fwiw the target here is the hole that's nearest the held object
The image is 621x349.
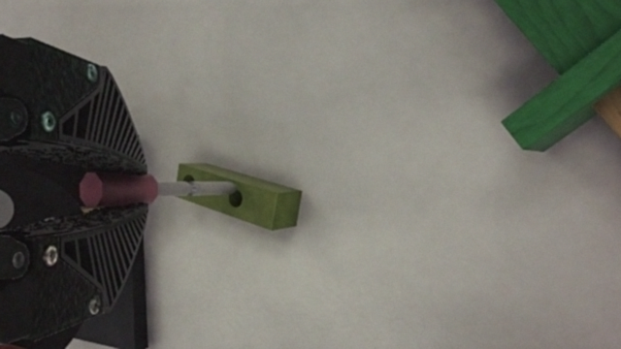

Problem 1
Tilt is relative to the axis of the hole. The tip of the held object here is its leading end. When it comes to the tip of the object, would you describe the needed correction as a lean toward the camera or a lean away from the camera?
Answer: Toward

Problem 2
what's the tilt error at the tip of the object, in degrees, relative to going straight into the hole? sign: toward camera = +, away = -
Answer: -4°

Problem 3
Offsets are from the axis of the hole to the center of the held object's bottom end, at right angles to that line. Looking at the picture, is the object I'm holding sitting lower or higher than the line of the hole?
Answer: higher

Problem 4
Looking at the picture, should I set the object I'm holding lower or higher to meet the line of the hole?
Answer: lower

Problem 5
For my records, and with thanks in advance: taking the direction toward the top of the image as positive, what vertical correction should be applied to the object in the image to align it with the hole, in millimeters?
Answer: -5.0 mm

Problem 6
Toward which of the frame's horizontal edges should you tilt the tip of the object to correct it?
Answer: Toward the top edge
